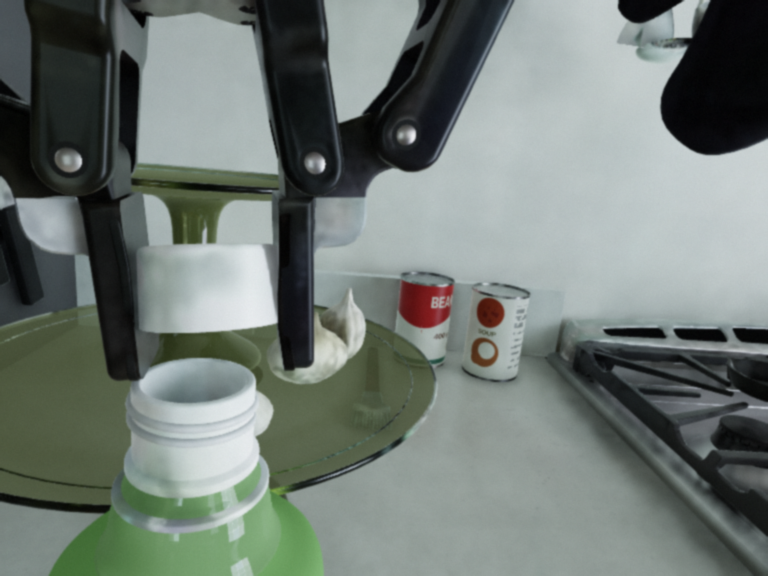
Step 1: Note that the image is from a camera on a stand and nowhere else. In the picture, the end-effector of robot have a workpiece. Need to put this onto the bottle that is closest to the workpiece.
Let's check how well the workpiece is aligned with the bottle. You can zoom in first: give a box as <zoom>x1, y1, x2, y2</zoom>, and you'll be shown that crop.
<zoom>60, 110, 380, 430</zoom>
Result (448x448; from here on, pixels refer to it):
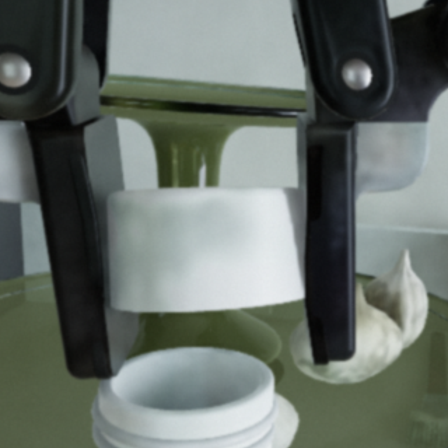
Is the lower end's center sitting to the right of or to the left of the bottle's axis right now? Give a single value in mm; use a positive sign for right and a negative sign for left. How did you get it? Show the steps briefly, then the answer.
Lower end at (216, 298), bottle at (189, 376)
Gap along the axis ≈ 12.2 mm
Pushed straight on, it lands at (215, 370)
Its miss has a component of 25.4 px right
Scale that way ≈ 6.66 px/mm
Offset = 25.4 / 6.66 = 3.8 mm
Answer: +3.8
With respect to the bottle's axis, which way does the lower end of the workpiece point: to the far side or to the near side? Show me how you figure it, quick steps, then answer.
If it were straight, the workpiece would be seen about 72° from end-on
It's seen about 84° from end-on
Its rear end leans 84 - 72 = 12° to the far side, so its lower end points to the near side
Answer: near side
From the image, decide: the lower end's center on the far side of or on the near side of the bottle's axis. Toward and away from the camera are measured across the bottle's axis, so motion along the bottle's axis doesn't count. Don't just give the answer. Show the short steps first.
Lower end at (216, 298), bottle at (189, 376)
Gap along the axis ≈ 12.2 mm
Pushed straight on, it lands at (215, 370)
Its miss has a component of 4.8 px to the far side
Scale that way ≈ 2.58 px/mm
Offset = 4.8 / 2.58 = 1.9 mm
Answer: far side
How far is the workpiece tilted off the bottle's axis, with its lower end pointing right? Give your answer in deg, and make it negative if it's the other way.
+3
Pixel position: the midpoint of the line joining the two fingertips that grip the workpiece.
(222, 346)
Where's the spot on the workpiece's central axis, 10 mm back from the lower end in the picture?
(213, 235)
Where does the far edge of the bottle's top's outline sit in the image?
(191, 345)
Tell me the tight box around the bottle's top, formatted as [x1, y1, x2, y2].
[98, 345, 274, 414]
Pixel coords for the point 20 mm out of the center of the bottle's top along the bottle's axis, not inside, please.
(190, 253)
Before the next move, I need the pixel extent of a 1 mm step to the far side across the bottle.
2.6
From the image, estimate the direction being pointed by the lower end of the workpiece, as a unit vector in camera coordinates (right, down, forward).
[0.03, 1.00, 0.06]
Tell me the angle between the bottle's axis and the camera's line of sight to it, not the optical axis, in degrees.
66
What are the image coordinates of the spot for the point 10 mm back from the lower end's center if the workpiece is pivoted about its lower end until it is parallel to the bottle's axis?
(217, 236)
